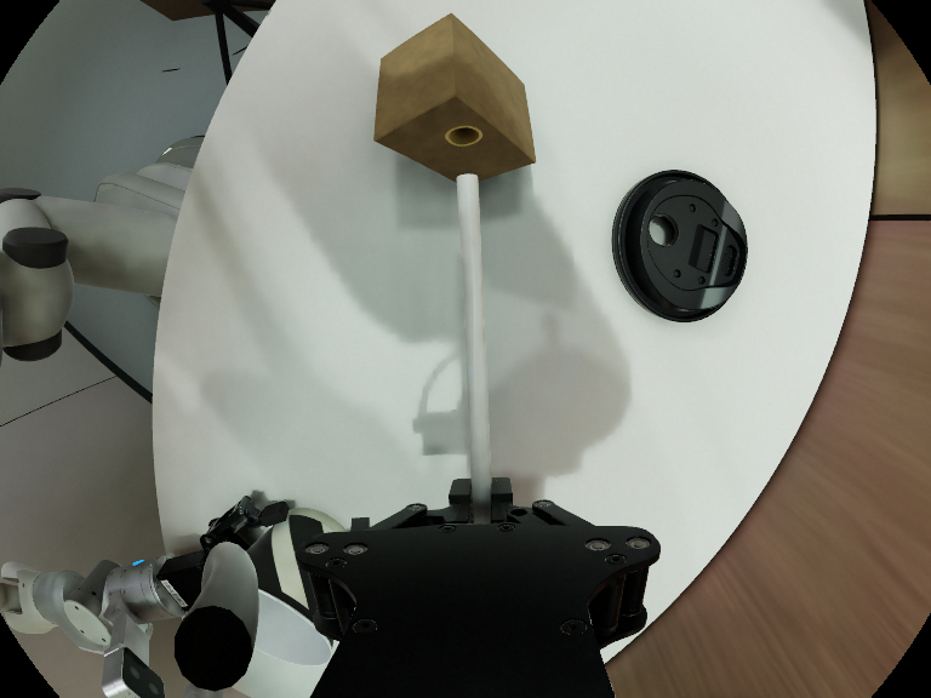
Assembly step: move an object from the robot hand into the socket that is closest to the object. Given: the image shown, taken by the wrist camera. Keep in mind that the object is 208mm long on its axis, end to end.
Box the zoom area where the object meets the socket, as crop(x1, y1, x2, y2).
crop(400, 100, 540, 240)
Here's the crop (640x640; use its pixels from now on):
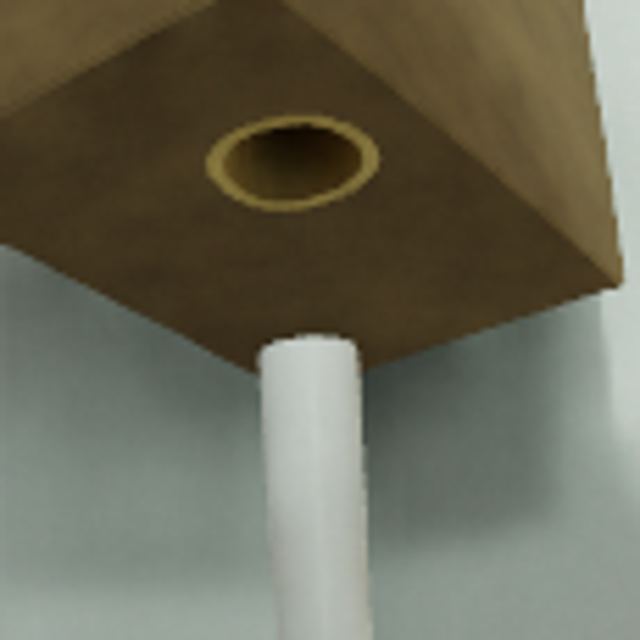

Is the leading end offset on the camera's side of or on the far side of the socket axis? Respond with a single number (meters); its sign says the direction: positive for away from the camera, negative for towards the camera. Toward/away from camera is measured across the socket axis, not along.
0.0035

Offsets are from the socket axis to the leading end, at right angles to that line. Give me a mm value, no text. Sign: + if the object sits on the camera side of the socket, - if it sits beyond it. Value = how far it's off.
-3.5

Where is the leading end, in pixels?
(308, 352)

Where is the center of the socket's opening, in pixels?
(292, 164)

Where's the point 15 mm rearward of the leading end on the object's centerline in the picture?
(317, 527)

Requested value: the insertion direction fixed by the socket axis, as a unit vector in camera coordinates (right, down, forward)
[-0.05, -1.00, 0.04]

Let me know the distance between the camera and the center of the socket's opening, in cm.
14.7 cm

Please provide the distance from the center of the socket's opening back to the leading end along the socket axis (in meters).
0.0167 m

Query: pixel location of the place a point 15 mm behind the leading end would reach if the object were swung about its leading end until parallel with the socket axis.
(317, 518)

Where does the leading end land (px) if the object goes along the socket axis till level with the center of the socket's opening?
(298, 187)
